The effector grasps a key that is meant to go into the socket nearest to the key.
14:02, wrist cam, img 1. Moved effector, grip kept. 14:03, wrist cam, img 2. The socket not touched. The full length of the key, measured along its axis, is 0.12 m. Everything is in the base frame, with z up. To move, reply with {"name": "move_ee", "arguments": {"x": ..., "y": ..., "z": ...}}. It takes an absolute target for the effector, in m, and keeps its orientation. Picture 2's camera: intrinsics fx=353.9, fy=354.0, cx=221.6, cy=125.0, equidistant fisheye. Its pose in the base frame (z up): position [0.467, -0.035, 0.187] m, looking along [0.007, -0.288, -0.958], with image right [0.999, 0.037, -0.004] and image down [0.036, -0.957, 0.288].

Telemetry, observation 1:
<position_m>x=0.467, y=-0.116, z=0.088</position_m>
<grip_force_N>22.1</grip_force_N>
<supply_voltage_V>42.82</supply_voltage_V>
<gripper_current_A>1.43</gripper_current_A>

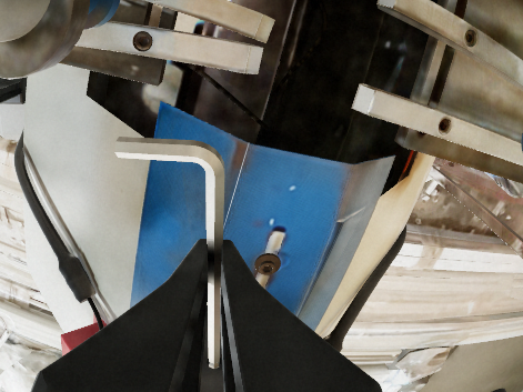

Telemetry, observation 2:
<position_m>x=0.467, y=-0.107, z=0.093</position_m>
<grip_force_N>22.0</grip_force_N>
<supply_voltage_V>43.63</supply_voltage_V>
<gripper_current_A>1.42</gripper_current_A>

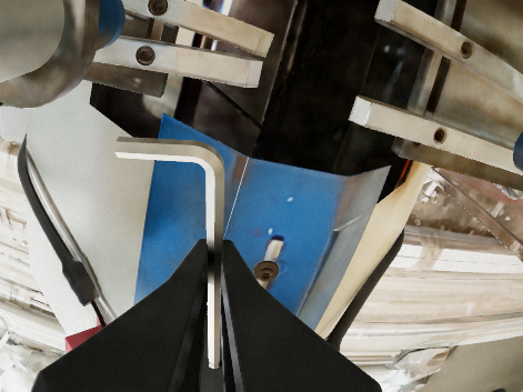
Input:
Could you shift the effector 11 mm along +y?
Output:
{"name": "move_ee", "arguments": {"x": 0.467, "y": -0.096, "z": 0.093}}
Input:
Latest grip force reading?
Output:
22.0 N
